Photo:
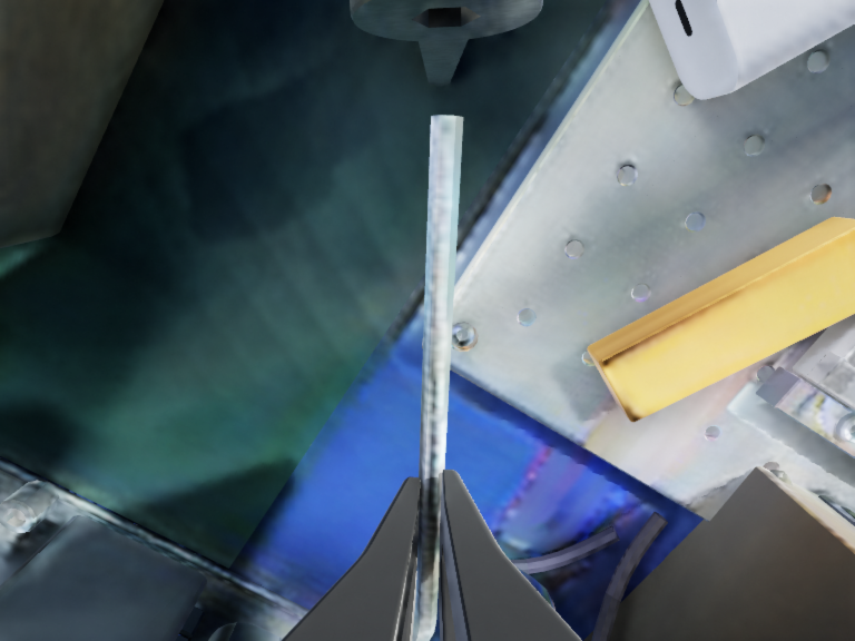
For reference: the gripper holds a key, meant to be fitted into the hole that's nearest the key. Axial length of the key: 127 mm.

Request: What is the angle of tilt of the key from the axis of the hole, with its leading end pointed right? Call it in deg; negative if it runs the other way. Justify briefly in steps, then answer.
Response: Leading end at [447, 116]
50 mm back along its center line: [435, 380]
If it were straight, that would be at [454, 383]
The difference has a component of 18.9 px left
At about 4.95 px/mm, that's 18.9 / 4.95 = 3.8 mm
Its back end leans asin(3.8 / 50) = 4° that way, so its leading end points right
So: 4
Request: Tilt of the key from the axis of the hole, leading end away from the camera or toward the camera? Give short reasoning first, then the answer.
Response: Leading end at [447, 116]
50 mm back along its center line: [435, 380]
If it were straight, that would be at [454, 383]
The difference has a component of 3.2 px away from the camera
At about 1.98 px/mm, that's 3.2 / 1.98 = 1.6 mm
Its back end leans asin(1.6 / 50) = 2° that way, so its leading end points toward the camera
So: Toward
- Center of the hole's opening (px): [446, 17]
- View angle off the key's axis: 86 degrees
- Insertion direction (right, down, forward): [-0.04, -0.96, -0.28]
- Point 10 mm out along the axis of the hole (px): [447, 84]
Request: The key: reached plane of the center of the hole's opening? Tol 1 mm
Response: No
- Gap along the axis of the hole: 14.9 mm
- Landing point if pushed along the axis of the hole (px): [444, 18]
